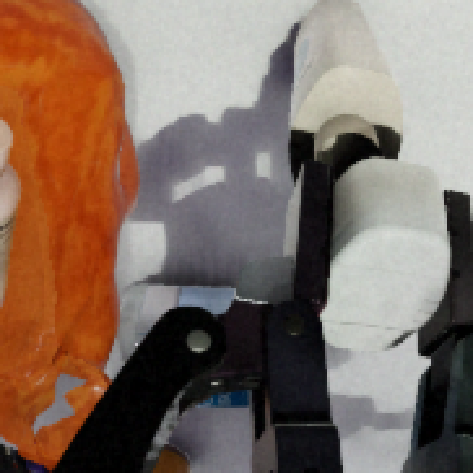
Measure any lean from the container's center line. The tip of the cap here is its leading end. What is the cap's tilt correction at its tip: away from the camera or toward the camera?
The tip needs 12° away from the camera.

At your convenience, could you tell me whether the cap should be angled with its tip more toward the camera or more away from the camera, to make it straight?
Away

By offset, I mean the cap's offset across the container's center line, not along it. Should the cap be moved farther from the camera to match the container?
No

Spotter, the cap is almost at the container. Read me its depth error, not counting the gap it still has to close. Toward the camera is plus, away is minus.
-10.3 mm

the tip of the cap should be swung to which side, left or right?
left

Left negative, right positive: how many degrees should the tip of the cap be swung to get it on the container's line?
-5°

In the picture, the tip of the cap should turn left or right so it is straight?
left

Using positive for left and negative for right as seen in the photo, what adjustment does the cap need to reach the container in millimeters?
+3.8 mm

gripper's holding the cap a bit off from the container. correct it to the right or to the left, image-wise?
to the left

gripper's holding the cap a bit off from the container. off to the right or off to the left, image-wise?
to the right
